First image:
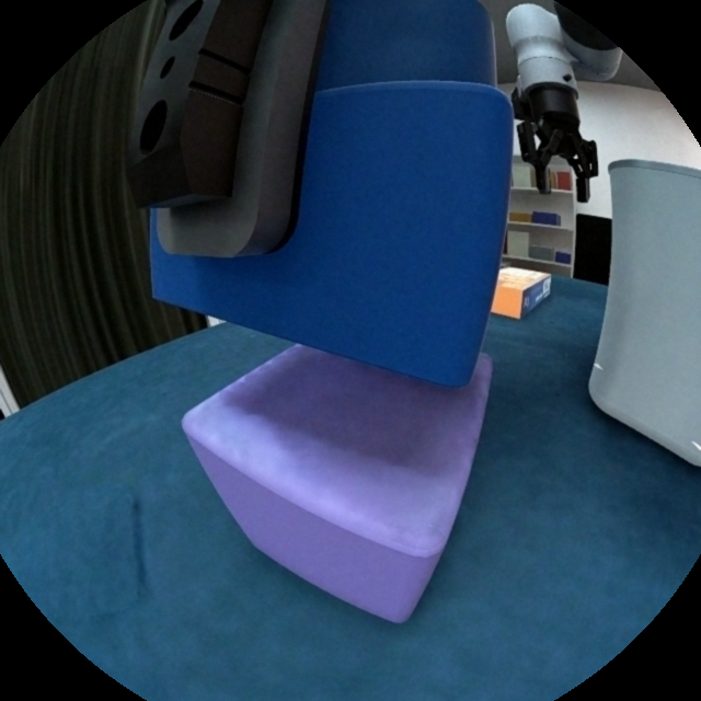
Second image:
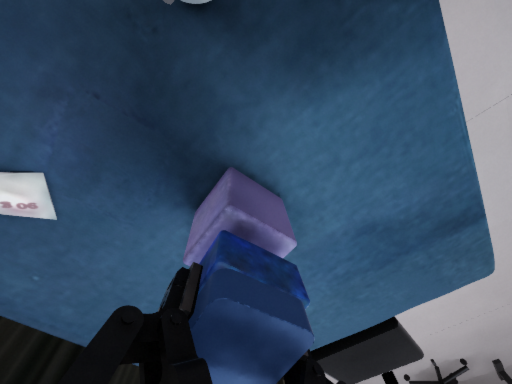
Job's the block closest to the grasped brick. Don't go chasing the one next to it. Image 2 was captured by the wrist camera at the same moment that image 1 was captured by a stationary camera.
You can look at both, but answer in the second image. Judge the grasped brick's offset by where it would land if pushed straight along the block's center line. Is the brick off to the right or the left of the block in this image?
The left
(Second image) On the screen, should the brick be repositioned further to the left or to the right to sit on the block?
It should be repositioned further to the right.
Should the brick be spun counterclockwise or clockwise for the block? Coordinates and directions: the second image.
Clockwise
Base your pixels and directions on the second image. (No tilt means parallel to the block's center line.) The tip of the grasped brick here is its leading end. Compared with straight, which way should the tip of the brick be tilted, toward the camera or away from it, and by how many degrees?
Toward the camera, 10°
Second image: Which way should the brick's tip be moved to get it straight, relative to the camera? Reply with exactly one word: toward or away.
toward
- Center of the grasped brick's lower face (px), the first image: (340, 293)
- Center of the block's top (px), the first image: (349, 383)
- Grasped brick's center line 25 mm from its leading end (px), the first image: (350, 187)
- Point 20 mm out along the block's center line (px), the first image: (342, 311)
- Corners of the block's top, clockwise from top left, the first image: (177, 414), (320, 327), (492, 351), (436, 546)
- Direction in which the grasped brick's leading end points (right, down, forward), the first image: [-0.10, 0.91, 0.40]
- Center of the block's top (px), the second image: (240, 255)
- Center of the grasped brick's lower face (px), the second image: (238, 280)
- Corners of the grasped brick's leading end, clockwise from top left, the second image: (221, 227), (299, 266), (252, 323), (178, 295)
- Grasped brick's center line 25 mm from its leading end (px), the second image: (239, 309)
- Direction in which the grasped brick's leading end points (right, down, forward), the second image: [-0.08, -0.35, 0.94]
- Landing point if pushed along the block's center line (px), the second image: (238, 255)
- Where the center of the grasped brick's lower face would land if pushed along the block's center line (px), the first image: (348, 381)
